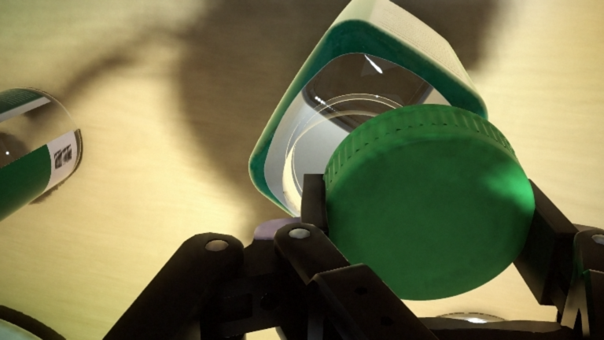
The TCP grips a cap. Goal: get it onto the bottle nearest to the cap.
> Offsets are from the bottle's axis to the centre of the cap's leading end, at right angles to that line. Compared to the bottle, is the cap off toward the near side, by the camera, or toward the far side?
Toward the near side, 7 mm.
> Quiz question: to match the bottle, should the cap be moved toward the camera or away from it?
Away from it
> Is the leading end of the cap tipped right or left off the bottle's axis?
Left
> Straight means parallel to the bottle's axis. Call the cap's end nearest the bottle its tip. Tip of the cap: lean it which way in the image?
Right
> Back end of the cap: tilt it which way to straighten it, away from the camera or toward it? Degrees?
Toward the camera, 10°
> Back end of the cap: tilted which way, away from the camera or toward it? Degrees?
Away from the camera, 10°
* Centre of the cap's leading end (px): (418, 192)
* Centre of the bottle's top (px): (358, 168)
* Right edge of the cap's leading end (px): (517, 190)
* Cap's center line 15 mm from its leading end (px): (426, 222)
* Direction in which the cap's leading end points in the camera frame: [0.04, -0.53, 0.85]
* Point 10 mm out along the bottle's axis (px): (356, 178)
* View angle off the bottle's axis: 22°
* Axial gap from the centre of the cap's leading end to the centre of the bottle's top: 34 mm
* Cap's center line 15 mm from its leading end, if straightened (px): (420, 214)
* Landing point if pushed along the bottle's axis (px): (414, 153)
